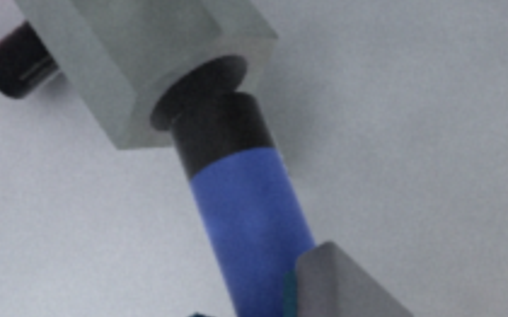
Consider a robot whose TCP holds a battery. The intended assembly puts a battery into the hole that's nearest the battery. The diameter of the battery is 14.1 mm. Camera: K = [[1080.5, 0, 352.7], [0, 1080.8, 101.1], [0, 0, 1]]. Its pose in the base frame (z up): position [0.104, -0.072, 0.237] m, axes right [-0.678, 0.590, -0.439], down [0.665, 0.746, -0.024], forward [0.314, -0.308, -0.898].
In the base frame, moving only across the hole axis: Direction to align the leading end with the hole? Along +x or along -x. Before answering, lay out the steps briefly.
Move right ≈ -0.1 mm, along [-0.90, 0.00, -0.44]
Move to the far side ≈ 2.8 mm, along [0.44, 0.00, -0.90]
x: -0.1 × -0.9 + 2.8 × 0.44 = 1.3 mm
Answer: +x
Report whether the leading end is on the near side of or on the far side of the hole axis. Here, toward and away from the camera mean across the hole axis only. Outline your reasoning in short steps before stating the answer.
Leading end at (210, 106), hole at (199, 93)
Gap along the axis ≈ 3.8 mm
Pushed straight in, it lands at (196, 87)
Its miss has a component of 7.4 px to the near side
Scale that way ≈ 2.62 px/mm
Offset = 7.4 / 2.62 = 2.8 mm
Answer: Near side
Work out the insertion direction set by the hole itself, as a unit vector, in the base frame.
[0.00, -1.00, 0.00]
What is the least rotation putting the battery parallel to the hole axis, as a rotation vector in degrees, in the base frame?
[-6, 0, 12]
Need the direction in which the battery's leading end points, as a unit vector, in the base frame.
[-0.21, -0.97, -0.11]
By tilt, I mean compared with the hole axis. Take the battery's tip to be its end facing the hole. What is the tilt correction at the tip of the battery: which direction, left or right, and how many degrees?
Left, 14°
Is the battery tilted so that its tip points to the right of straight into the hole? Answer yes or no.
yes
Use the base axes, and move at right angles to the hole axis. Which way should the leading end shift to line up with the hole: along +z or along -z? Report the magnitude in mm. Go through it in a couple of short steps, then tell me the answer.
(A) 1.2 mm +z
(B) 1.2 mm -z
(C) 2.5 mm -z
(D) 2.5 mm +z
Move right ≈ -0.1 mm, along [-0.90, 0.00, -0.44]
Move to the far side ≈ 2.8 mm, along [0.44, 0.00, -0.90]
z: -0.1 × -0.44 + 2.8 × -0.9 = -2.5 mm
Answer: C
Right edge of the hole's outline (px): (246, 60)
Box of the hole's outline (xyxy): [150, 54, 248, 131]
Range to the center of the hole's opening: 16.7 cm
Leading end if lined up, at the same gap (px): (213, 112)
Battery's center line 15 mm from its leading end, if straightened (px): (266, 183)
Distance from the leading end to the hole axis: 2.8 mm
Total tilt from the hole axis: 14 deg
